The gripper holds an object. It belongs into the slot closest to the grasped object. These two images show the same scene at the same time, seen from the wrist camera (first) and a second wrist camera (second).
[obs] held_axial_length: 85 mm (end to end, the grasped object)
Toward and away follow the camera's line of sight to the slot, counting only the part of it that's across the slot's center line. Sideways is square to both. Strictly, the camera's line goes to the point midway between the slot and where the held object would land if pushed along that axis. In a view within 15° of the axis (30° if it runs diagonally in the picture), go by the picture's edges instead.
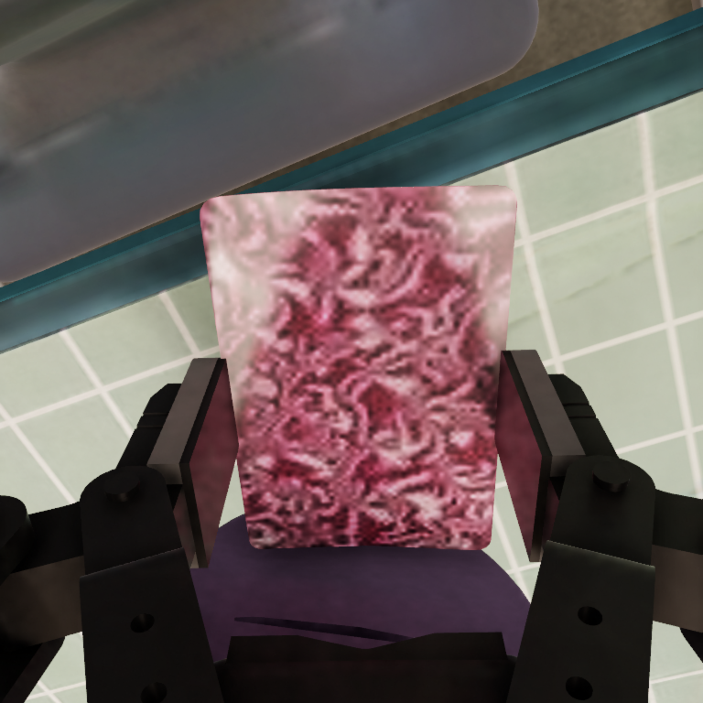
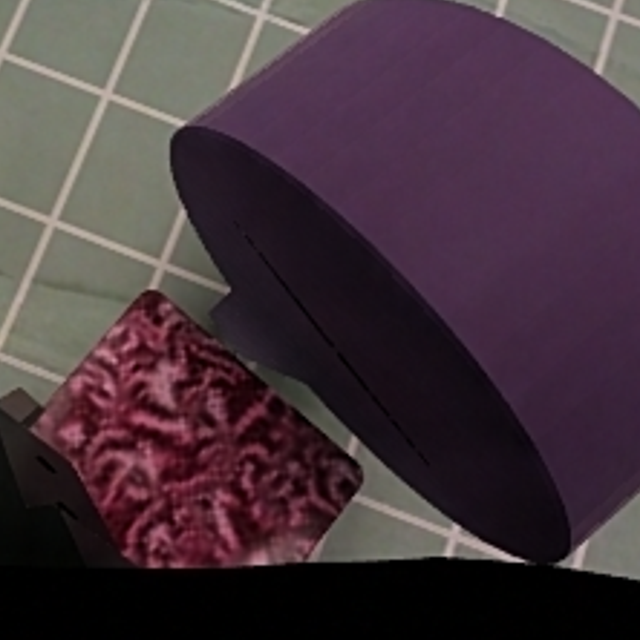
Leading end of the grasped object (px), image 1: (369, 547)
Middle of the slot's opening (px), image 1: (360, 632)
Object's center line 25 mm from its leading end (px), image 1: (366, 463)
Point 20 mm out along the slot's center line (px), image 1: (376, 569)
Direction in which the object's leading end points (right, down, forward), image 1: [0.04, 0.87, 0.49]
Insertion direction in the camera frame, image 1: [-0.16, 0.86, 0.49]
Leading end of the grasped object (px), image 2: (258, 376)
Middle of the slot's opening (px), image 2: (327, 340)
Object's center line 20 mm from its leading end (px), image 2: (192, 456)
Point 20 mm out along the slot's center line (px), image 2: (239, 411)
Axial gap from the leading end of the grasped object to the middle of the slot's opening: 11.6 mm
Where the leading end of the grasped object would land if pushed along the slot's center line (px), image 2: (304, 339)
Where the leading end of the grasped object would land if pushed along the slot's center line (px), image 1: (361, 582)

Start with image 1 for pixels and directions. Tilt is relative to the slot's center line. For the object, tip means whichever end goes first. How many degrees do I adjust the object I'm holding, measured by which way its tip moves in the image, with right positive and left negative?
-11.3°

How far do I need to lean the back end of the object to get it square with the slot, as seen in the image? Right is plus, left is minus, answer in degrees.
11.3°

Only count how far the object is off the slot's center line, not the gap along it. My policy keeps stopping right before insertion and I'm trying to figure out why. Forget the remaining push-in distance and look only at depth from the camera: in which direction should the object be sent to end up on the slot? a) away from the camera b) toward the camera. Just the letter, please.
b

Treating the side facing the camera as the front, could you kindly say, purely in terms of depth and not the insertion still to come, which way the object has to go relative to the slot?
Toward the front
